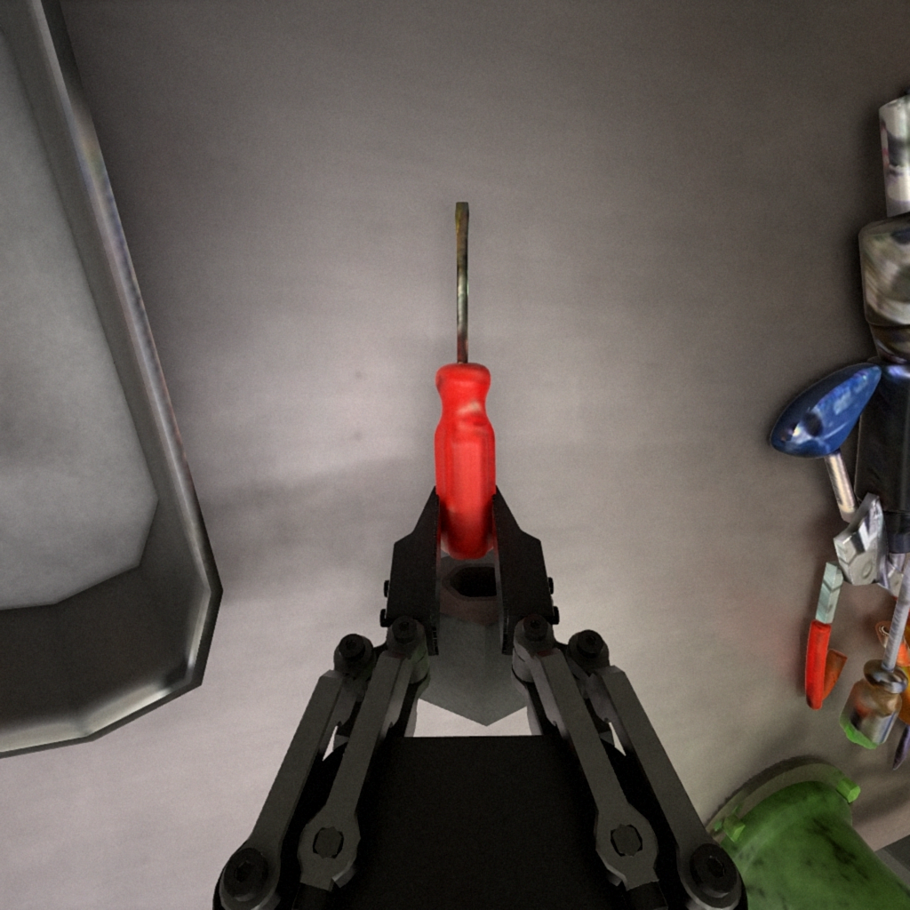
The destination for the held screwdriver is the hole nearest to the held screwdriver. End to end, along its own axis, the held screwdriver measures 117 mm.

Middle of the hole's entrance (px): (479, 580)
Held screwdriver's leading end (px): (467, 552)
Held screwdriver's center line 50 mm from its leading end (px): (464, 418)
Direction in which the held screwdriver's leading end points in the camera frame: [0.03, 0.96, 0.27]
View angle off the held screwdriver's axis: 63 degrees

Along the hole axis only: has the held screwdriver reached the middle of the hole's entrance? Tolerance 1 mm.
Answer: No
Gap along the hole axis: 8.5 mm
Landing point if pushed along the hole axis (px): (468, 573)

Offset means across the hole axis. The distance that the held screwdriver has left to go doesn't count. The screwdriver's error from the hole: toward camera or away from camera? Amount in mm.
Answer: Away from camera, 5.6 mm.

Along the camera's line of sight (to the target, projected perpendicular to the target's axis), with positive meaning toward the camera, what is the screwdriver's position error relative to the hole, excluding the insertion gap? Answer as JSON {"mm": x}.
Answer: {"mm": -5.6}

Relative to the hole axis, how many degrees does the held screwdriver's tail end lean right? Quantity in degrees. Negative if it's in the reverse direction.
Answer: 0

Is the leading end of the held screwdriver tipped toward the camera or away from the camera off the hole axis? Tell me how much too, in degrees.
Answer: 0 degrees
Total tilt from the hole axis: 0 degrees
